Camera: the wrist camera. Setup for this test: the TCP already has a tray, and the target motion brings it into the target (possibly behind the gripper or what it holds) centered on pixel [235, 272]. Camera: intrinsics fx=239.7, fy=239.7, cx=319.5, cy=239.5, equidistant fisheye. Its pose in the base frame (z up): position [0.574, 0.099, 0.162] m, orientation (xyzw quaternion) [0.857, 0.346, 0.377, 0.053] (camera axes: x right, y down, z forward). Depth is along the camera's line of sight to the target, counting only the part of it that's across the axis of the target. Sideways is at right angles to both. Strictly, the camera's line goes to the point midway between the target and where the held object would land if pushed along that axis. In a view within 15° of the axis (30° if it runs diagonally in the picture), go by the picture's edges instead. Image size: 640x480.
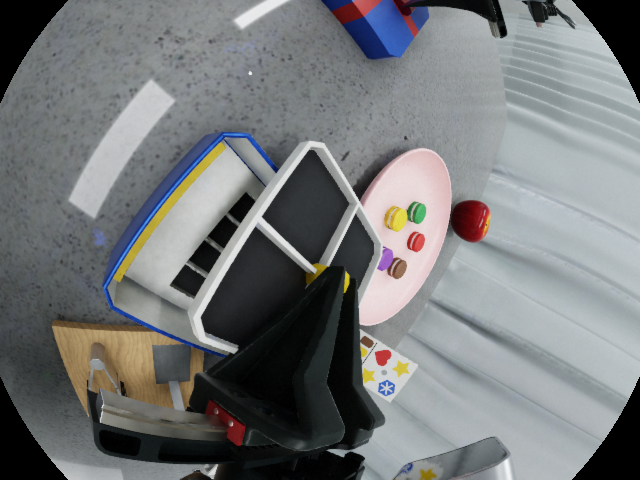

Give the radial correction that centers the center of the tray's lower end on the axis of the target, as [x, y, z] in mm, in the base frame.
[-25.5, -27.5, 0.0]

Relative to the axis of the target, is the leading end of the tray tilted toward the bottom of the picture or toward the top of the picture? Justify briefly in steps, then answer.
Leading end at [310, 274]
10 mm back along its center line: [323, 277]
If it were straight, that would be at [320, 282]
The difference has a component of 4.8 px toward the top of the picture
At about 1.8 px/mm, that's 4.8 / 1.8 = 2.7 mm
Its rear end leans asin(2.7 / 10) = 16° that way, so its leading end points toward the bottom of the picture
Answer: Down

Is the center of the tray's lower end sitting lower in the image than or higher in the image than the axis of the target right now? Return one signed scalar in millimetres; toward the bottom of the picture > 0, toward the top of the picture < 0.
-29.9

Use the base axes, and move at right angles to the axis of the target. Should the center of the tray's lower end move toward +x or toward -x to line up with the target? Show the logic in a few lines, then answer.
Move toward the bottom of the picture ≈ 29.9 mm, along [-0.10, -1.00, 0.00]
Move away from the viewer ≈ -22.7 mm, along [1.00, -0.10, 0.00]
x: 29.9 × -0.1 + -22.7 × 1.0 = -25.7 mm
Answer: -x

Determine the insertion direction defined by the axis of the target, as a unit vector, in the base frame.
[0.00, 0.00, -1.00]

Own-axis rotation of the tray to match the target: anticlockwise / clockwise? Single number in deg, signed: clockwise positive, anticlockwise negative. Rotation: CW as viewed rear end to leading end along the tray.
0

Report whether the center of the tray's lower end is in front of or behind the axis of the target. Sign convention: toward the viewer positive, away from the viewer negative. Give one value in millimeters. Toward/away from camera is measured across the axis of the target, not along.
-22.7

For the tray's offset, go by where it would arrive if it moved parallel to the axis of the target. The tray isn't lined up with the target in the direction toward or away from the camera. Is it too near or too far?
Too far

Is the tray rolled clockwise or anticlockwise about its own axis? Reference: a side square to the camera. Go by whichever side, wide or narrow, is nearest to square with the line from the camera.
Clockwise

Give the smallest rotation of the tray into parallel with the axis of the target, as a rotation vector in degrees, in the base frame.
[16, 1, 0]
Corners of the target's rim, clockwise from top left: [238, 124], [339, 249], [244, 362], [99, 299]
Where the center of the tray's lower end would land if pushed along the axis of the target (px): [290, 258]
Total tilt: 16°
